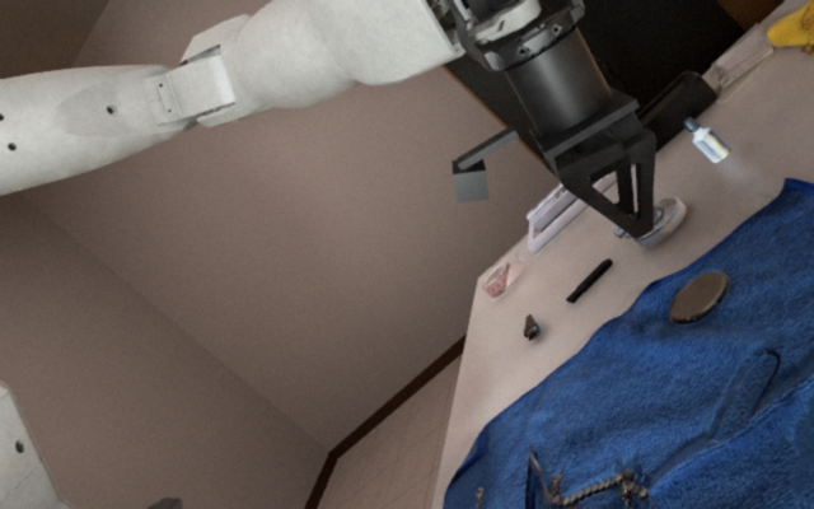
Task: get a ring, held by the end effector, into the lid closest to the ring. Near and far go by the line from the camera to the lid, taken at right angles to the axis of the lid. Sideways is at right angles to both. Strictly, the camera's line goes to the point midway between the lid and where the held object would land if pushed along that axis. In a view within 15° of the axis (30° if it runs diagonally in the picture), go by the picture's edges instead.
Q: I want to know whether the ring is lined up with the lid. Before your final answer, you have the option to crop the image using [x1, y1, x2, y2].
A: [590, 170, 730, 310]
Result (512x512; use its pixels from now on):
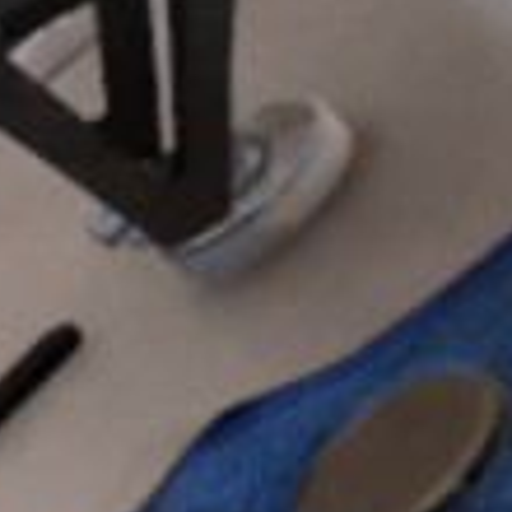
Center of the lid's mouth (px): (232, 175)
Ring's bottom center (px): (182, 196)
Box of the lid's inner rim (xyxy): [151, 100, 316, 250]
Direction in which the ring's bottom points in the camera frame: [0.56, 0.78, 0.28]
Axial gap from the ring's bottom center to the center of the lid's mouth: 13.1 mm
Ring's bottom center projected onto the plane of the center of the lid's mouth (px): (224, 238)

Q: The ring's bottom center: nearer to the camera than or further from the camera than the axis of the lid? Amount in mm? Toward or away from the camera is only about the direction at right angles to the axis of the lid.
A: Hard to tell from this view: somewhere between 28.0 mm nearer and 15.0 mm nearer. A closer look or another angle would help.

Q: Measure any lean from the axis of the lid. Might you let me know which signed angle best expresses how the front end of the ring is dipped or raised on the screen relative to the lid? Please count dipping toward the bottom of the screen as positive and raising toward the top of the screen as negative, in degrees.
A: +14°

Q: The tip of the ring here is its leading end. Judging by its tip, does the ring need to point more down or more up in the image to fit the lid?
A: up

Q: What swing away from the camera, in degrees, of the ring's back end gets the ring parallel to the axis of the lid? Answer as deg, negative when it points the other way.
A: 6
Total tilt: 15°
